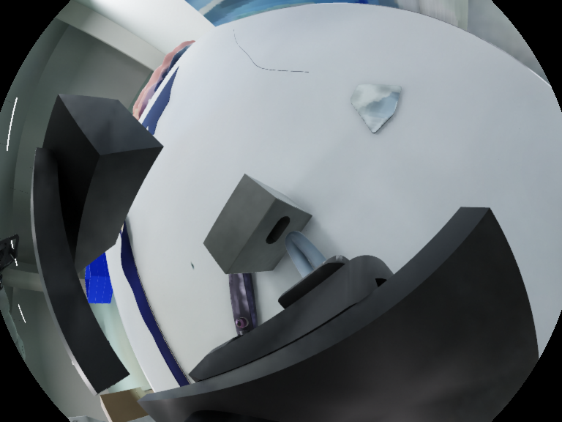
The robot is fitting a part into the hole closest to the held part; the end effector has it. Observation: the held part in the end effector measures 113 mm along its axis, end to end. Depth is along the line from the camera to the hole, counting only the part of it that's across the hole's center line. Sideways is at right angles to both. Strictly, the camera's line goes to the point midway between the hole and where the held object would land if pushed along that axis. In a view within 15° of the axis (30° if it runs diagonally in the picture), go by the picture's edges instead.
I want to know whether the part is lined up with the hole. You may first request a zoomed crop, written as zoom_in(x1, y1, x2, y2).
zoom_in(260, 180, 360, 280)
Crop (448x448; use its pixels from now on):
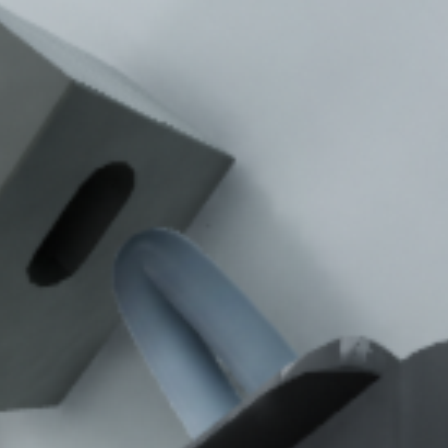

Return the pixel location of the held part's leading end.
(131, 240)

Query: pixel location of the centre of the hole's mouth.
(82, 226)

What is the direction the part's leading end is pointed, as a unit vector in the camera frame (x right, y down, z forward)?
[-0.52, -0.69, 0.50]

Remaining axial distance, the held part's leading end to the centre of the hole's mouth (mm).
7.8 mm

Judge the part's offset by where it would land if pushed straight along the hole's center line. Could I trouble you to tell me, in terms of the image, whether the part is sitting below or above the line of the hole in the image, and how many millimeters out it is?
Above, 3.4 mm

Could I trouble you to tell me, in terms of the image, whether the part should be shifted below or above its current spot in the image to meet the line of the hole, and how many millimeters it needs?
Below, 3.4 mm

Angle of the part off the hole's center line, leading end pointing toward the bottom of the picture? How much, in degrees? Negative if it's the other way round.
-12

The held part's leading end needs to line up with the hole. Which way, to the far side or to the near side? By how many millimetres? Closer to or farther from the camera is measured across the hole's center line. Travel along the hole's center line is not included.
near side, 0.3 mm

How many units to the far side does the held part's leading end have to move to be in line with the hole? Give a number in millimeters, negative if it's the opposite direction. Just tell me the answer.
-0.3
